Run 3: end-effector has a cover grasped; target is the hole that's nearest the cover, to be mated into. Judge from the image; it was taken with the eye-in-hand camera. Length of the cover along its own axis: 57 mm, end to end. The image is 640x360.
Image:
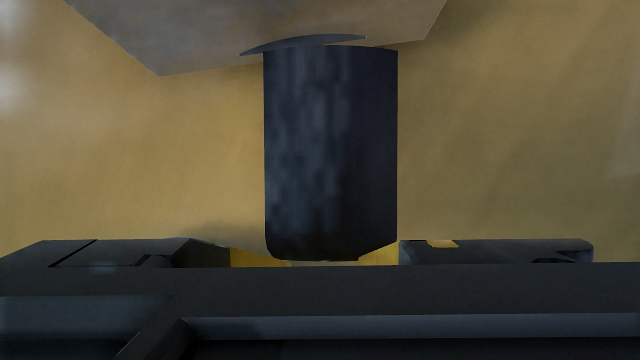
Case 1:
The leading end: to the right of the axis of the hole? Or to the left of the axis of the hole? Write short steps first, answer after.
Leading end at [330, 48], hole at [302, 41]
Gap along the axis ≈ 5.6 mm
Pushed straight in, it lands at [327, 28]
Its miss has a component of 27.2 px right
Scale that way ≈ 3.66 px/mm
Offset = 27.2 / 3.66 = 7.4 mm
Answer: right
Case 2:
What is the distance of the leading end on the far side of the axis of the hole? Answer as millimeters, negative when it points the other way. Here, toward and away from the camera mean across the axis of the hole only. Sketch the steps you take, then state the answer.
Leading end at [330, 48], hole at [302, 41]
Gap along the axis ≈ 5.6 mm
Pushed straight in, it lands at [327, 28]
Its miss has a component of 9.0 px to the near side
Scale that way ≈ 1.75 px/mm
Offset = 9.0 / 1.75 = 5.1 mm
Answer: -5.1
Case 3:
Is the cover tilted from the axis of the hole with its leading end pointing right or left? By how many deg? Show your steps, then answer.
Leading end at [330, 48]
50 mm back along its center line: [330, 235]
If it were straight, that would be at [358, 237]
The difference has a component of 27.3 px left
At about 3.82 px/mm, that's 27.3 / 3.82 = 7.1 mm
Its back end leans asin(7.1 / 50) = 8° that way, so its leading end points right
Answer: right, 8°
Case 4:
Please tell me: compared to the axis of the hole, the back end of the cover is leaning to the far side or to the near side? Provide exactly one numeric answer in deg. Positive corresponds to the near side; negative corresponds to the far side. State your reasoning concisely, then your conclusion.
If it were straight, the cover would be seen about 66° from end-on
It's seen about 73° from end-on
Its back end leans 73 - 66 = 7° to the far side, so its leading end points to the near side
Answer: -7
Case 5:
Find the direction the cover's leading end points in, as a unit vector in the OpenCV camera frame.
[0.00, -1.00, -0.05]
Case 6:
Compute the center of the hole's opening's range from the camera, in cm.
11.0 cm
